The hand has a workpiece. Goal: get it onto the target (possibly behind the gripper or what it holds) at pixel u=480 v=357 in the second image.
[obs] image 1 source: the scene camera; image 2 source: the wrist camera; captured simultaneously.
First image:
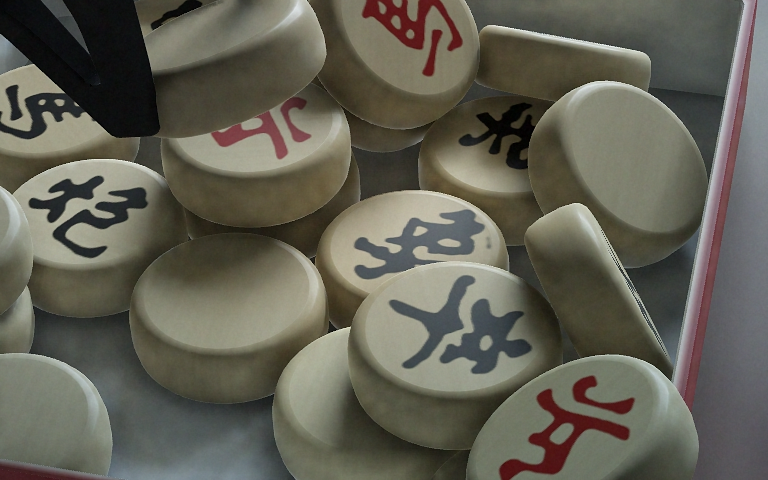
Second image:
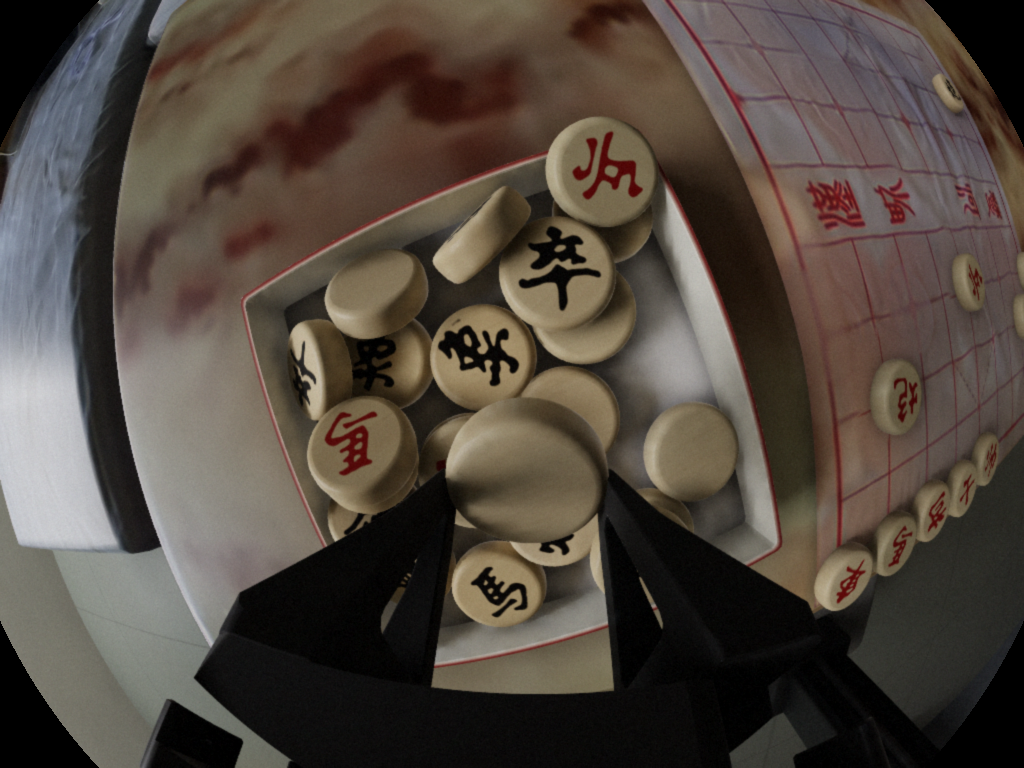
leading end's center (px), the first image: [234, 94]
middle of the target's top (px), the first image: [411, 245]
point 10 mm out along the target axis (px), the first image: [410, 213]
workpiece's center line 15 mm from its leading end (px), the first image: [209, 33]
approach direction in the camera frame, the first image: [0.03, 0.76, 0.65]
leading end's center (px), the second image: [528, 459]
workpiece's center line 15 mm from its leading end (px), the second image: [525, 491]
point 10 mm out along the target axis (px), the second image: [477, 356]
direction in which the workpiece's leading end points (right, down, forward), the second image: [0.09, -0.44, 0.90]
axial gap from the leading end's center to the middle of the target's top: 44.6 mm
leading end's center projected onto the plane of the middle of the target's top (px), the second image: [531, 434]
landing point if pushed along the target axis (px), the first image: [249, 245]
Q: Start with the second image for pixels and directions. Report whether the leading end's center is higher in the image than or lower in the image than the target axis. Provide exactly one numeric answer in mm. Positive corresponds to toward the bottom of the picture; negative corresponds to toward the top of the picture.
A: 32.1
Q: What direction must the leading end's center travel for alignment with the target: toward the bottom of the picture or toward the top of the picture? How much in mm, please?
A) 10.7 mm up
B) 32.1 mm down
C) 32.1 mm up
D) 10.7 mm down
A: C
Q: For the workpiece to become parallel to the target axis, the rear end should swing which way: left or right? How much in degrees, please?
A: right, 2.0 degrees
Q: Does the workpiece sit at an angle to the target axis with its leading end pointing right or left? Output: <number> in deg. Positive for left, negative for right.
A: -2.0
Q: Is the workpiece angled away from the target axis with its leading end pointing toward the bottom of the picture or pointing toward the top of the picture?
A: up
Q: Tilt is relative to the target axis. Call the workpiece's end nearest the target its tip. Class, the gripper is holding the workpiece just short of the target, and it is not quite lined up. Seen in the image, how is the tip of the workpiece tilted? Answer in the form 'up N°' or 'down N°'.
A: up 23.4°
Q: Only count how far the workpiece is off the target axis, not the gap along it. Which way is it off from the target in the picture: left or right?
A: Right
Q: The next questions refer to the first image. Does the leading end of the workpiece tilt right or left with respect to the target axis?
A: right
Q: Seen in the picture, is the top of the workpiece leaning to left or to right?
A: left
